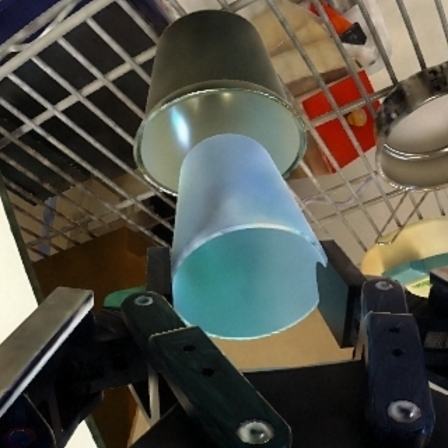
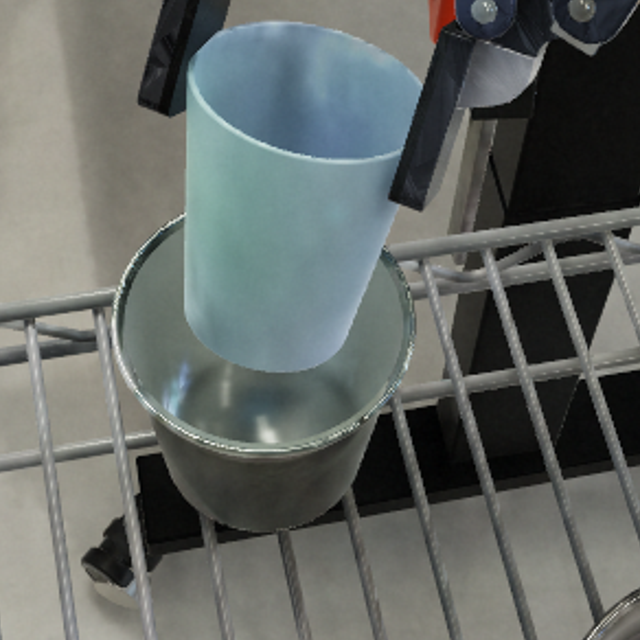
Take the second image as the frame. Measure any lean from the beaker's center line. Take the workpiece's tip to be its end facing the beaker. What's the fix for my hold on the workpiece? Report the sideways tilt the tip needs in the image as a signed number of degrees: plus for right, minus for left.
8°
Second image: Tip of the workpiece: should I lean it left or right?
Right.
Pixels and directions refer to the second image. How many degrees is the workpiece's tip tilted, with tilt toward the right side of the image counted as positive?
-8°
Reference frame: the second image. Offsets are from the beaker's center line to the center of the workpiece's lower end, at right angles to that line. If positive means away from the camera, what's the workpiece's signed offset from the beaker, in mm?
-5 mm
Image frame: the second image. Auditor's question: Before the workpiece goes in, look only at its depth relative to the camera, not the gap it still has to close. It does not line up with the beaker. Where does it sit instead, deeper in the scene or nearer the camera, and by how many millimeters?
Nearer the camera, 5 mm
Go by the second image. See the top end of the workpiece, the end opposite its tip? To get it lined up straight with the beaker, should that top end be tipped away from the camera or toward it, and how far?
Toward the camera, 18 degrees.
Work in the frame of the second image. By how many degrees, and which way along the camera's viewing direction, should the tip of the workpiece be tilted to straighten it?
18° away from the camera
